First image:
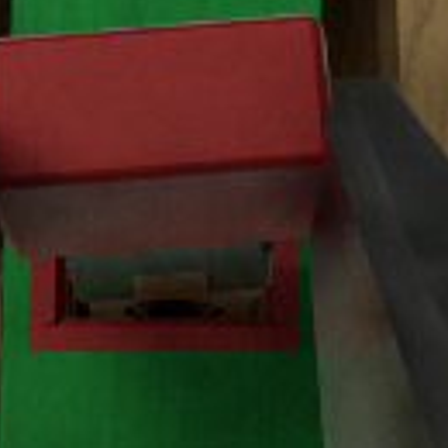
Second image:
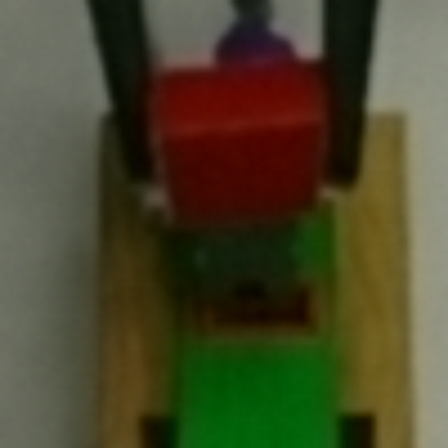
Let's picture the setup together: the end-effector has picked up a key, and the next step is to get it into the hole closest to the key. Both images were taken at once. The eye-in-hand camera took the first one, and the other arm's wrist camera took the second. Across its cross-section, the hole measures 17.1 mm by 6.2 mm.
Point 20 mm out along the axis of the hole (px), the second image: [254, 249]
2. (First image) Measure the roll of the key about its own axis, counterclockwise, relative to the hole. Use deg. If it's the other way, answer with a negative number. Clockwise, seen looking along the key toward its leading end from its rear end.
5
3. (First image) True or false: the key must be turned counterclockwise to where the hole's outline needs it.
False
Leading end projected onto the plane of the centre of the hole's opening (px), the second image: [250, 307]
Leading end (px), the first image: [172, 276]
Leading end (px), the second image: [250, 301]
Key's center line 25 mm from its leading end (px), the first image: [164, 204]
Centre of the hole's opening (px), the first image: [163, 282]
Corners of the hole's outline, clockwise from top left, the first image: [61, 245], [265, 244], [266, 319], [60, 319]
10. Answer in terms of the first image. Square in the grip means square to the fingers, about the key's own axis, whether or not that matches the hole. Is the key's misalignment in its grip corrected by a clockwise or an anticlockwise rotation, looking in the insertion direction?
Clockwise
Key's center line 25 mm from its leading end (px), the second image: [244, 218]
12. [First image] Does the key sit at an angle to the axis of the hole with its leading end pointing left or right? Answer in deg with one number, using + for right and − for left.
-1
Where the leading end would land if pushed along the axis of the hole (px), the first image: [173, 282]
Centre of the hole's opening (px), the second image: [256, 307]
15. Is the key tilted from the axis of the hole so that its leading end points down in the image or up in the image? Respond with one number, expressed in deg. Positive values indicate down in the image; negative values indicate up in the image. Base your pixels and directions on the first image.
-2
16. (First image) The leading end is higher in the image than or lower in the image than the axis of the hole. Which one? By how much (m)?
Lower, 0.0001 m
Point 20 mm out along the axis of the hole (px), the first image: [151, 216]
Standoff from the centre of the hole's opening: 0.0022 m
